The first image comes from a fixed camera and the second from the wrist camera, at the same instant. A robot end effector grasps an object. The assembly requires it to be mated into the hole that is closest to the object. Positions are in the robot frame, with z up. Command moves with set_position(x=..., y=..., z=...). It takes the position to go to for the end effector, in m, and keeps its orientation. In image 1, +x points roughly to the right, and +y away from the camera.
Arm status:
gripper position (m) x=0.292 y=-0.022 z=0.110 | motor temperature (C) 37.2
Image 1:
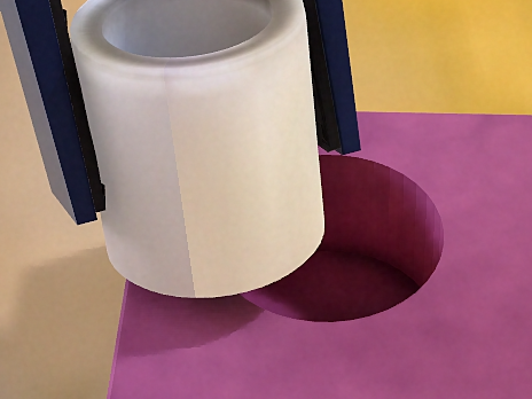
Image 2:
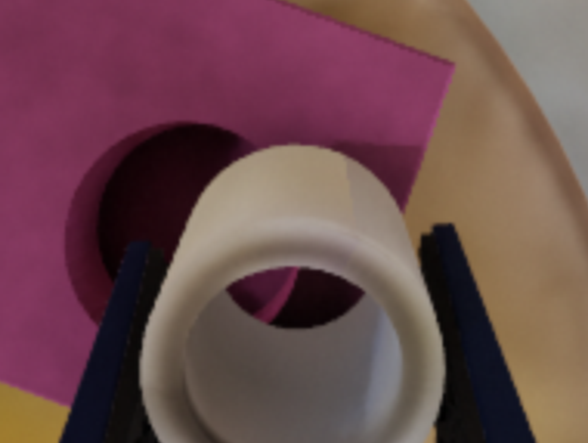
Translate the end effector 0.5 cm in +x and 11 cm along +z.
set_position(x=0.297, y=-0.022, z=0.220)
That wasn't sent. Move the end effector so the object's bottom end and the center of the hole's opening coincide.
set_position(x=0.313, y=-0.015, z=0.105)
